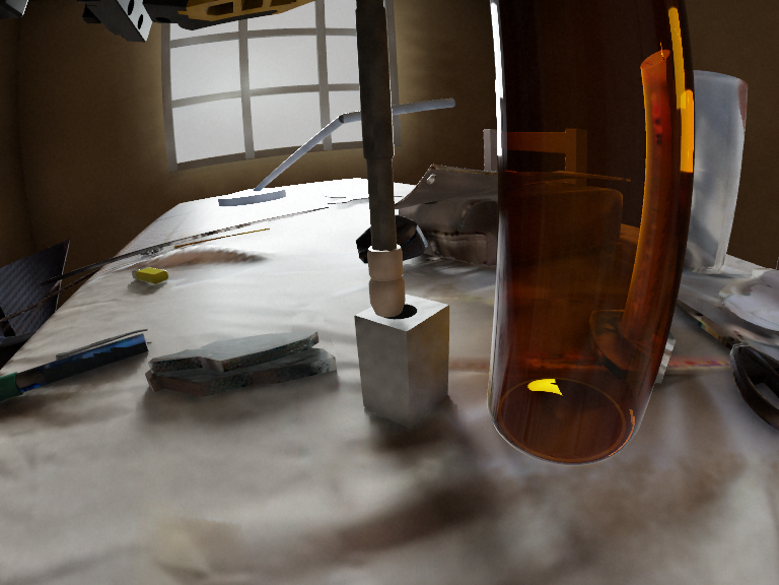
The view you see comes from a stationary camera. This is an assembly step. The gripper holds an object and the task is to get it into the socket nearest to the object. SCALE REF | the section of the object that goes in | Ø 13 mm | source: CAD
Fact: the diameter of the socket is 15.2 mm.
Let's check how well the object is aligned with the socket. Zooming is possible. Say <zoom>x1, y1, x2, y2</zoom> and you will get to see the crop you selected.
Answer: <zoom>300, 180, 460, 340</zoom>
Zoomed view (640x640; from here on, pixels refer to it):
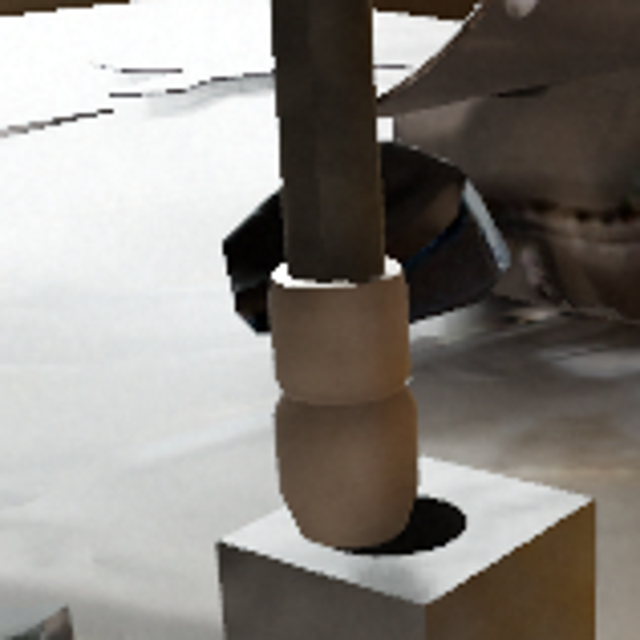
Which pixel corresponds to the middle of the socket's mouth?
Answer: (390, 523)
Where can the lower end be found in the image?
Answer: (352, 536)
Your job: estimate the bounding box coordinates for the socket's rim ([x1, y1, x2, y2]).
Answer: [313, 493, 467, 556]
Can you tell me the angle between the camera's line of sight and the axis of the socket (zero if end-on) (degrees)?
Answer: 66 degrees
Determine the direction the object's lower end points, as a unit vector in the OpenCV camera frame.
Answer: [0.06, 0.93, 0.35]
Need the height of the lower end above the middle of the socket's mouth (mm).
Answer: 2 mm
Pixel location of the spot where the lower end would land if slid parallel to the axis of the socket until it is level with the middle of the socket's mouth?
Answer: (353, 553)
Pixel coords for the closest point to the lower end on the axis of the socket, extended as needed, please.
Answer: (389, 507)
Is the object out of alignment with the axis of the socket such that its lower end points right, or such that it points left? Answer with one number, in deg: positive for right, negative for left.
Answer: 0
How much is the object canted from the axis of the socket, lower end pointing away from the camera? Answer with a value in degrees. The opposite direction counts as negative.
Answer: 0
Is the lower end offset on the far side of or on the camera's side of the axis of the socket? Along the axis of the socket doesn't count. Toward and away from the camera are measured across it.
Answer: camera's side
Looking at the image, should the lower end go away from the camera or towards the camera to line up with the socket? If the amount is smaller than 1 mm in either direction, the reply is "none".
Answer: away
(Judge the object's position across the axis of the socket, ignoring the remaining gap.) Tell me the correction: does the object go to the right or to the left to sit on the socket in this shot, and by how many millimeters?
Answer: To the right, 4 millimeters
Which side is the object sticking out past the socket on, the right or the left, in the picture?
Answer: left
